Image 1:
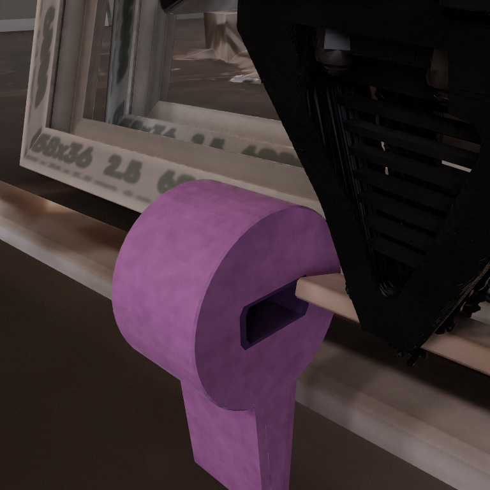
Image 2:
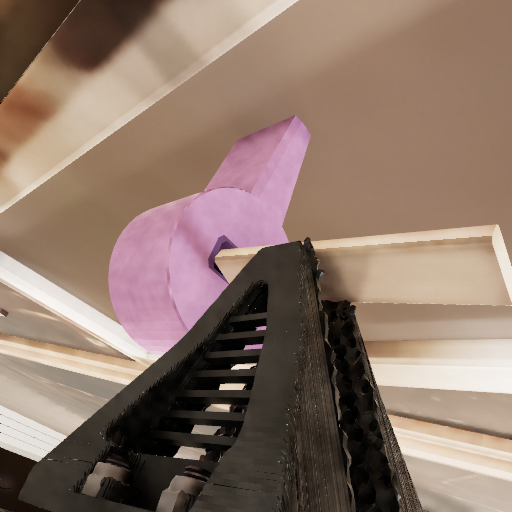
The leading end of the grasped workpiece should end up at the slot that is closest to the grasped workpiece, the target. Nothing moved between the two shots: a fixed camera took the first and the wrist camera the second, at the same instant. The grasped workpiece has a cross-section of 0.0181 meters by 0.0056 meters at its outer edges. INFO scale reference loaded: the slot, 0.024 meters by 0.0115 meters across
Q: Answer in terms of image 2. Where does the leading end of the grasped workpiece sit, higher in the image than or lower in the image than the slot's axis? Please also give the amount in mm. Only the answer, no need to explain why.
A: lower, 0.7 mm
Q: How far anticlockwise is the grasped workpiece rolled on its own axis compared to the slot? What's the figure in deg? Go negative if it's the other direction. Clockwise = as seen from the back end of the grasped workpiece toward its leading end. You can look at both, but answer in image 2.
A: -15
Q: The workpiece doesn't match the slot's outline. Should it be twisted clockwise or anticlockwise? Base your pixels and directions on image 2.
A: anticlockwise
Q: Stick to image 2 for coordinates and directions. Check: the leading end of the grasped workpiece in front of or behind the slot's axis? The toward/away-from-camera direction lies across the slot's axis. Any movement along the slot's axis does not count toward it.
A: in front
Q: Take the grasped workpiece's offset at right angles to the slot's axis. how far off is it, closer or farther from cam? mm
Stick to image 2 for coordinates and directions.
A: closer, 11.5 mm
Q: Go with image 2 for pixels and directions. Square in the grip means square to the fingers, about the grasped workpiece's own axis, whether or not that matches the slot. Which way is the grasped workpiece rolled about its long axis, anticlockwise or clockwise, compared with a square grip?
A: clockwise
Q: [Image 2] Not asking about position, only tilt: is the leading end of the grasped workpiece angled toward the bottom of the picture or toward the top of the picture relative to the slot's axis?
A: up
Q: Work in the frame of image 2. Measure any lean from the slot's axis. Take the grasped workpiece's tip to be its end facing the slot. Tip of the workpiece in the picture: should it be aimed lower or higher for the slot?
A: lower
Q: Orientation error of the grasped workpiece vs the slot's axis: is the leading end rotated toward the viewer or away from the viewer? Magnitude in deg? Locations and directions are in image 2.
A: 0 degrees
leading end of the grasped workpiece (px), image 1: (317, 284)
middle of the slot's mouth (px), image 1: (276, 311)
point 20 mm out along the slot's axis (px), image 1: (333, 338)
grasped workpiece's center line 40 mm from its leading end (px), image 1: (452, 334)
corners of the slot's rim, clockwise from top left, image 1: (245, 309), (304, 278), (303, 312), (246, 345)
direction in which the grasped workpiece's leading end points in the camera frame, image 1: [-0.67, -0.23, 0.70]
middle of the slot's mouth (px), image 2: (240, 272)
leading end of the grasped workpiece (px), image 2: (232, 275)
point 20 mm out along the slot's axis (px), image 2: (283, 266)
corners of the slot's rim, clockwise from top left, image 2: (224, 238), (266, 277), (255, 304), (211, 265)
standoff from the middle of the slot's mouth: 8.0 mm
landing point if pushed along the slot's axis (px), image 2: (216, 277)
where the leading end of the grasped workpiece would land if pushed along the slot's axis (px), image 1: (296, 276)
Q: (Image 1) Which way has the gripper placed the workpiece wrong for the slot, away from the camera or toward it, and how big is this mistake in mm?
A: Away from the camera, 2.0 mm.
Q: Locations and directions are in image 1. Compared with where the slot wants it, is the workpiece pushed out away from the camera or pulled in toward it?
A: Pushed out
